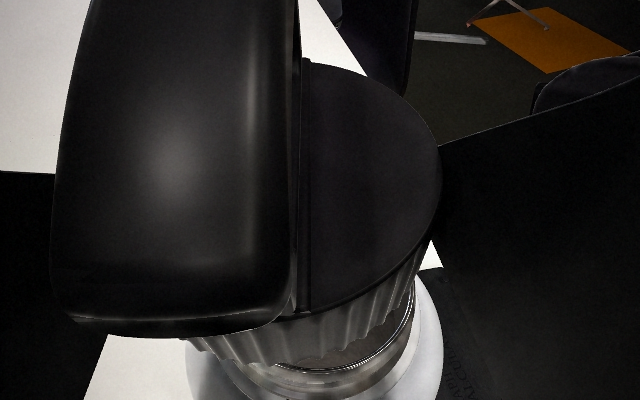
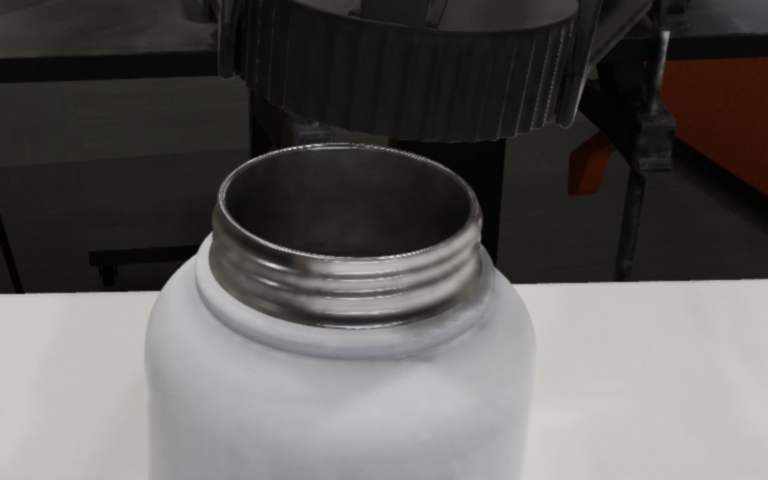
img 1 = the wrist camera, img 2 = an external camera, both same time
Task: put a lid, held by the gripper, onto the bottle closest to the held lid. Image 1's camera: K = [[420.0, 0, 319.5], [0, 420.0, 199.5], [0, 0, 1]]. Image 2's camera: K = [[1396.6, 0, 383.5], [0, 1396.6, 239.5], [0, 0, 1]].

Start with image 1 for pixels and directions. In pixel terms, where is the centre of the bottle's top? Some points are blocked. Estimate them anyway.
(317, 275)

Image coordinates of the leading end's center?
(280, 222)

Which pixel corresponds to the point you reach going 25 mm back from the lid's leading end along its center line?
(267, 147)

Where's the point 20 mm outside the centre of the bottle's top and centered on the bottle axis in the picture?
(319, 233)

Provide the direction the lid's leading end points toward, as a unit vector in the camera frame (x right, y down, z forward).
[0.03, 0.62, 0.78]

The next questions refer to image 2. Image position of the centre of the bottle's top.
(348, 195)

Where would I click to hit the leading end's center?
(399, 82)

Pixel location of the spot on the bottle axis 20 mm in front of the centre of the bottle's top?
(352, 111)

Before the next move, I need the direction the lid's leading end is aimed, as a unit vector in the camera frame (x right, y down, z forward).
[-0.12, 0.90, 0.42]

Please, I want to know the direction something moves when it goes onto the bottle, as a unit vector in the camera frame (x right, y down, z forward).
[-0.05, 0.88, 0.47]

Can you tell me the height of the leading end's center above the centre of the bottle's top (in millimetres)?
26.7

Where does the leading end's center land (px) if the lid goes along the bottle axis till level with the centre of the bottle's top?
(392, 196)

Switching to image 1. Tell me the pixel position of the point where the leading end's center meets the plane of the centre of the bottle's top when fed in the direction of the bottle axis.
(284, 281)

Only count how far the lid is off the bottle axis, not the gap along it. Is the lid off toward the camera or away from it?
toward

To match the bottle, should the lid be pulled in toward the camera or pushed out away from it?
Pushed out

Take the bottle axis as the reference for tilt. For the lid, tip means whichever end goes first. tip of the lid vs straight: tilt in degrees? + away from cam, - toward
+3.8°

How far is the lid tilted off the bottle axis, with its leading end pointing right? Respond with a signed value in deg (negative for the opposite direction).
3.6

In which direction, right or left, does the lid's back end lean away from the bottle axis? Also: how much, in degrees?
3.6 deg left

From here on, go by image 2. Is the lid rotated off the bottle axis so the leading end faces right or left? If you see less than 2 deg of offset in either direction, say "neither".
left

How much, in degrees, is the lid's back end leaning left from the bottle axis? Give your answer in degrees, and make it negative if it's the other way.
-4.0

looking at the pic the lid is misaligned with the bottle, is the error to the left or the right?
to the right

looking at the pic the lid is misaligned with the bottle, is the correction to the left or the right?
to the left
